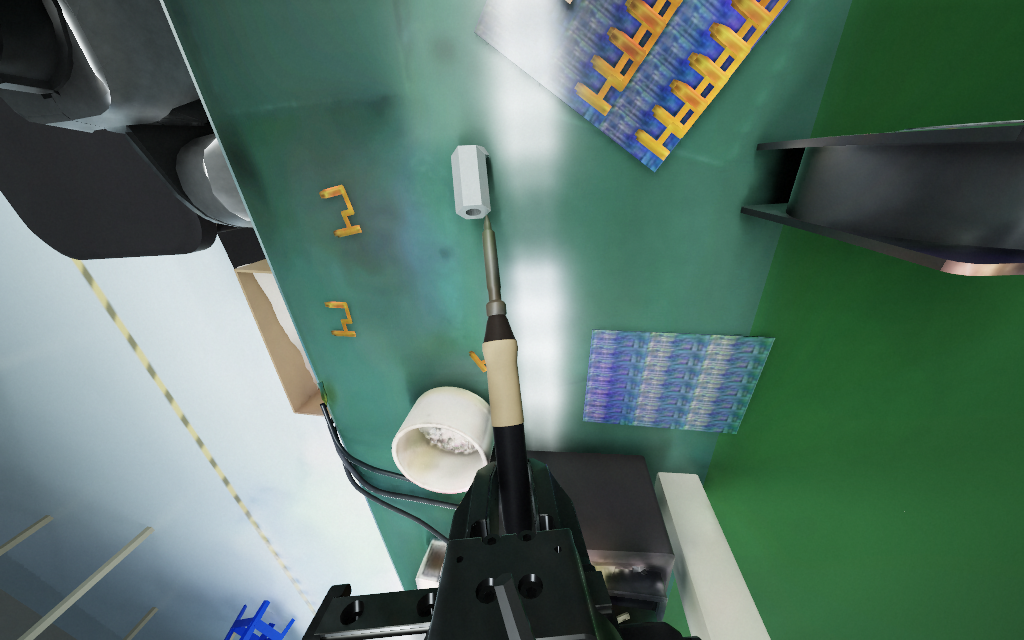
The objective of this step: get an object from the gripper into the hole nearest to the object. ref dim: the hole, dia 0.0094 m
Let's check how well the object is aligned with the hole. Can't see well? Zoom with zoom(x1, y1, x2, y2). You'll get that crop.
zoom(430, 170, 530, 270)
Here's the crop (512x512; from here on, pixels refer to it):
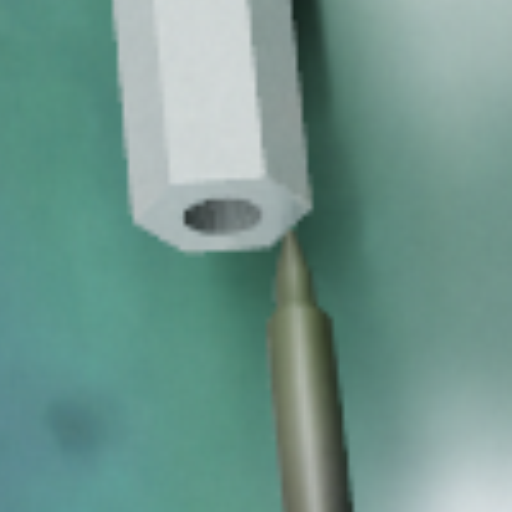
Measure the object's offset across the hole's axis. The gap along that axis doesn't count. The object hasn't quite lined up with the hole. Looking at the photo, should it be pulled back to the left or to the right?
It should be pulled back to the left.
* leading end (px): [289, 232]
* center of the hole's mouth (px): [222, 216]
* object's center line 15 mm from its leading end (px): [301, 349]
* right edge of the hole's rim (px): [262, 213]
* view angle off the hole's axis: 64°
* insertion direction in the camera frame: [-0.10, -0.99, 0.11]
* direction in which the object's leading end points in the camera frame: [-0.11, -0.98, 0.19]
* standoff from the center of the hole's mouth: 2.6 mm
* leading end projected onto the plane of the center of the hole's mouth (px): [287, 211]
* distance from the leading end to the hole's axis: 7.7 mm
